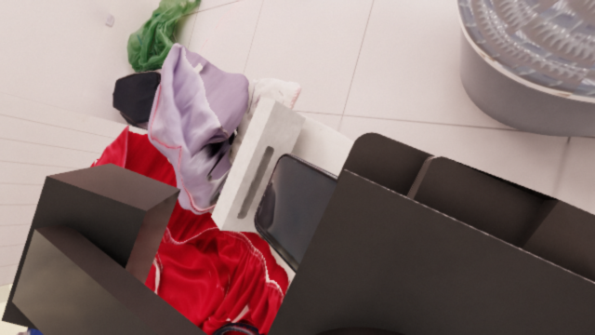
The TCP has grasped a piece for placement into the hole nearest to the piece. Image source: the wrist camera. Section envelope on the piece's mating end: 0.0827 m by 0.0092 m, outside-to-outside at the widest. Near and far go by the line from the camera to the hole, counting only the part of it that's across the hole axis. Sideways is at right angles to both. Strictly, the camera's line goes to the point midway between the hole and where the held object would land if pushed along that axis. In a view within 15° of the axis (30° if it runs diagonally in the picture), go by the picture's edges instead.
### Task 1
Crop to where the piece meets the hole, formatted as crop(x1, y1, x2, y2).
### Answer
crop(200, 80, 360, 240)
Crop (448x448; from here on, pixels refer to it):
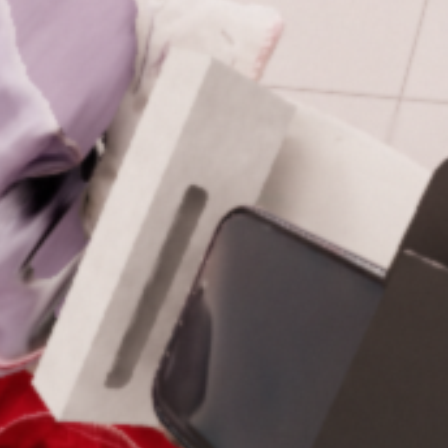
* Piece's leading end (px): [191, 301]
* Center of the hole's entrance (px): [156, 289]
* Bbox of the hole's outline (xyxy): [101, 182, 211, 390]
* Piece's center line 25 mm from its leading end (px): [230, 331]
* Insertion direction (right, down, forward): [-0.60, -0.34, 0.72]
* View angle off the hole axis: 37°
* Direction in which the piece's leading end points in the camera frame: [-0.61, -0.33, 0.71]
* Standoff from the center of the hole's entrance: 17.3 mm
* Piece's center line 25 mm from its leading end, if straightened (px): [229, 331]
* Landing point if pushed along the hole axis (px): [167, 283]
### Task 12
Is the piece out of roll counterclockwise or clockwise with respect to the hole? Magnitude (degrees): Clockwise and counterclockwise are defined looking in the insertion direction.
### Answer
1° counterclockwise
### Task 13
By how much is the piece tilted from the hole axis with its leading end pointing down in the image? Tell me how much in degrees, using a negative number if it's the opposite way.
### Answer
1
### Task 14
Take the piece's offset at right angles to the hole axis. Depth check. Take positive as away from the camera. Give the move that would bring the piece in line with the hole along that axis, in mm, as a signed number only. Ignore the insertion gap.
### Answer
-2.2
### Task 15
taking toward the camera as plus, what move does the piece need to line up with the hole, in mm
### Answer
+2.2 mm
